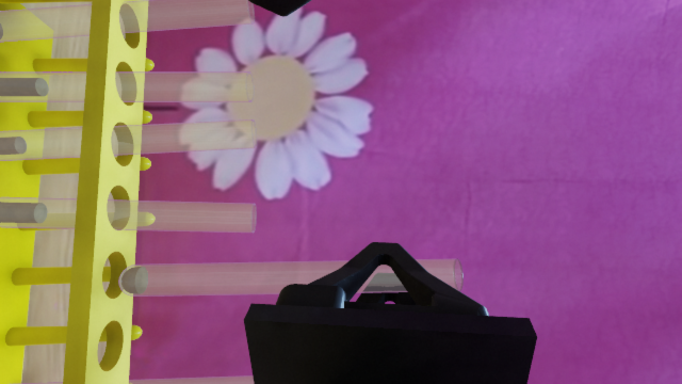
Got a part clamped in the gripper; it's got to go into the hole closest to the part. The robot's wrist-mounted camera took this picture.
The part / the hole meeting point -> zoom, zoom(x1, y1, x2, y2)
zoom(100, 190, 290, 380)
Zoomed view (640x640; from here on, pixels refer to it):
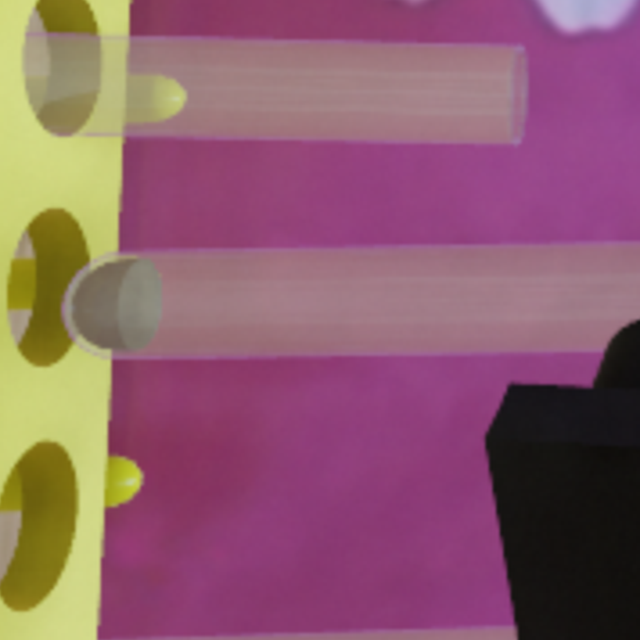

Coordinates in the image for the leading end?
(70, 305)

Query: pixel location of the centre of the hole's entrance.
(50, 286)

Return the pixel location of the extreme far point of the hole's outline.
(90, 285)

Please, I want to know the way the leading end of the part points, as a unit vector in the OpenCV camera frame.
[-1.00, 0.02, 0.02]

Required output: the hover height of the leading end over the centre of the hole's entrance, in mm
4

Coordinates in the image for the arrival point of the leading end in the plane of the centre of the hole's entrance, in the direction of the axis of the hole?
(42, 306)

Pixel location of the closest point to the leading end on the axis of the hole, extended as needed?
(77, 285)

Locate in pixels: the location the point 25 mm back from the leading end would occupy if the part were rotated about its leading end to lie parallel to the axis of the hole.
(249, 300)

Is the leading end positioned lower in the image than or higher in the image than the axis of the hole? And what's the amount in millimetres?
3 mm lower

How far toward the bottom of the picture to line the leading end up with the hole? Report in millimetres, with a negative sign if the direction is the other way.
-3

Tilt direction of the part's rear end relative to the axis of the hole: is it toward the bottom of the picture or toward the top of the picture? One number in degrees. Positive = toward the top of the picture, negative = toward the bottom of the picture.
-1

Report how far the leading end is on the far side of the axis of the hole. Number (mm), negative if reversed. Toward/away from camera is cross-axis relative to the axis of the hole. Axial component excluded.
-2

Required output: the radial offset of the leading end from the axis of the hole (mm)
3
